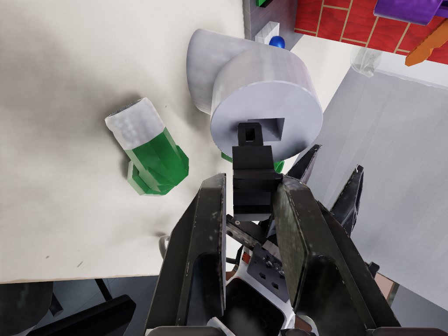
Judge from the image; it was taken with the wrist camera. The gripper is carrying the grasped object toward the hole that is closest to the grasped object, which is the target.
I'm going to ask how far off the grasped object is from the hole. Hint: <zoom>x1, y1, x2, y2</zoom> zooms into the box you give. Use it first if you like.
<zoom>140, 80, 320, 260</zoom>
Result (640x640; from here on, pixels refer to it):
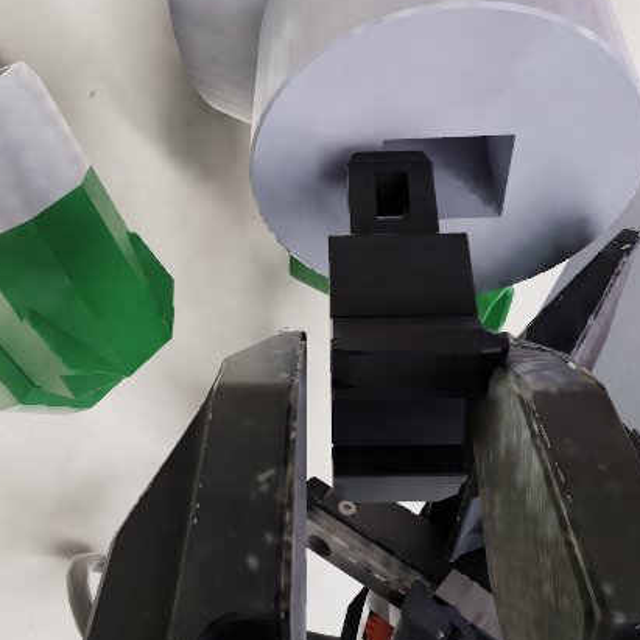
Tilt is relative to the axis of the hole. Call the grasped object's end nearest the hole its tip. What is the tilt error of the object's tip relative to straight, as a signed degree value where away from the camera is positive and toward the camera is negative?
-5°
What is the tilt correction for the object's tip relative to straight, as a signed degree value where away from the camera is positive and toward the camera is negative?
+5°
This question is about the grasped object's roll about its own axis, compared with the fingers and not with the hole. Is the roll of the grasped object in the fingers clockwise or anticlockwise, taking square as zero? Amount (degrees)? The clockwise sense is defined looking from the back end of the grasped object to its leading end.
Anticlockwise, 1 degree
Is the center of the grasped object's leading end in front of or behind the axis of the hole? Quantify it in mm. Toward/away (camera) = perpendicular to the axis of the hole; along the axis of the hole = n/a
In front, 5 mm
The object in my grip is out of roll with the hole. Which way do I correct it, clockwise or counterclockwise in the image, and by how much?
Counterclockwise, by 2°.
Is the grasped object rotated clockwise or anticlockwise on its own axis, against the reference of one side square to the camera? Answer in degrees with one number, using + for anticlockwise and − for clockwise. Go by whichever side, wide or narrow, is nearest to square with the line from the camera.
-6
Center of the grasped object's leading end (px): [386, 168]
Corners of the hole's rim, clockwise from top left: [382, 139], [515, 134], [501, 217], [381, 221]
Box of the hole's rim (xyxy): [381, 134, 515, 221]
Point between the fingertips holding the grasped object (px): [396, 317]
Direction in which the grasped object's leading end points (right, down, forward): [0.00, -0.85, 0.53]
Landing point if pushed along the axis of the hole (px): [386, 161]
